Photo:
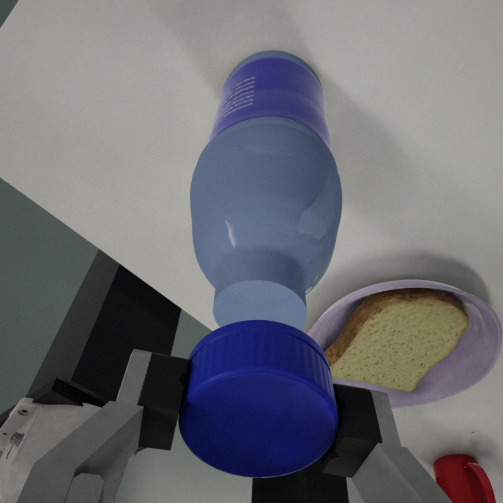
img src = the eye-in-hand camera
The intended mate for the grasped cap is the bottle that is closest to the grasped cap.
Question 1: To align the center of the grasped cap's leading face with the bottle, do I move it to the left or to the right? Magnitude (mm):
0.3 mm left
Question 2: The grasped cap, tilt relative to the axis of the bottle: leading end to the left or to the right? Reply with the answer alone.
Left
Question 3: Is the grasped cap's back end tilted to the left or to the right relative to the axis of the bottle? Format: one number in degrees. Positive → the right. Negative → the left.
2.1
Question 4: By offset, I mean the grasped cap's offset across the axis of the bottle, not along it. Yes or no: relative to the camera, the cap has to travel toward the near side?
No
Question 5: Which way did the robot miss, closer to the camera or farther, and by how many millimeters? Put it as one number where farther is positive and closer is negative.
-13.6 mm
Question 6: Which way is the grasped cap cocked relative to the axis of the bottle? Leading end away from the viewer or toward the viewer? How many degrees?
11.9° away
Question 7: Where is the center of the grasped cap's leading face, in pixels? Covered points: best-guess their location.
(257, 376)
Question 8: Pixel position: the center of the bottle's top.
(259, 314)
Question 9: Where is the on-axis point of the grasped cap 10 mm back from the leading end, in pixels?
(257, 404)
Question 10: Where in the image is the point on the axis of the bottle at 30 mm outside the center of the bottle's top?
(256, 387)
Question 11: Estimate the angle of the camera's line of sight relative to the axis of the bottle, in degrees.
48.0
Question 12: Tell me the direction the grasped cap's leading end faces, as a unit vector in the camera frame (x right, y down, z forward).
[0.01, -0.47, 0.88]
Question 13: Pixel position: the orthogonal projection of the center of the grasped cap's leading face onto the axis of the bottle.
(255, 403)
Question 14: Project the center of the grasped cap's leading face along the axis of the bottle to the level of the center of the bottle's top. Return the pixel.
(261, 288)
